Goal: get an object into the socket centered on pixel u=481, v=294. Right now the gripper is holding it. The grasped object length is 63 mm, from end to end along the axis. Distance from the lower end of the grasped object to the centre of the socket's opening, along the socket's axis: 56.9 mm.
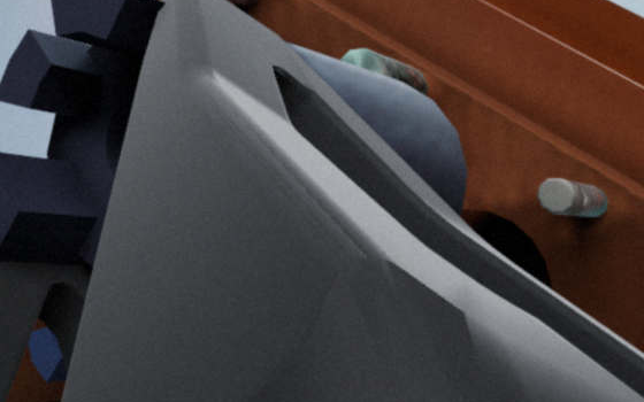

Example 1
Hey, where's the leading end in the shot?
(373, 183)
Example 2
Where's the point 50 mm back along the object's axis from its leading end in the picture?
(147, 146)
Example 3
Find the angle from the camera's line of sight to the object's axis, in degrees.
28°
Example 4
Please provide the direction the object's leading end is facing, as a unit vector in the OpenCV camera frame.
[0.55, 0.17, 0.82]
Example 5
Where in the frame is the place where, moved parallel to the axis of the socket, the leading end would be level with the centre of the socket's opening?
(493, 198)
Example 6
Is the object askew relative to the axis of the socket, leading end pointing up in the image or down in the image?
down
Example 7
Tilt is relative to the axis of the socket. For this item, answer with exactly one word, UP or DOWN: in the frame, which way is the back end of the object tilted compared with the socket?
UP
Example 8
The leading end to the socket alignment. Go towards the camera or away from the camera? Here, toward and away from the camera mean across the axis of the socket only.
away
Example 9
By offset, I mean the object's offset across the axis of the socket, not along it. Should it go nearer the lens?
No
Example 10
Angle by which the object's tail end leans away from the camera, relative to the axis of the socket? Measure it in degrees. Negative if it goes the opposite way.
+5
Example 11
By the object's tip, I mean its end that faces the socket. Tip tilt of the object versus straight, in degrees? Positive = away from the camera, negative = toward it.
-5°
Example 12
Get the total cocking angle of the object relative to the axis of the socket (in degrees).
5°
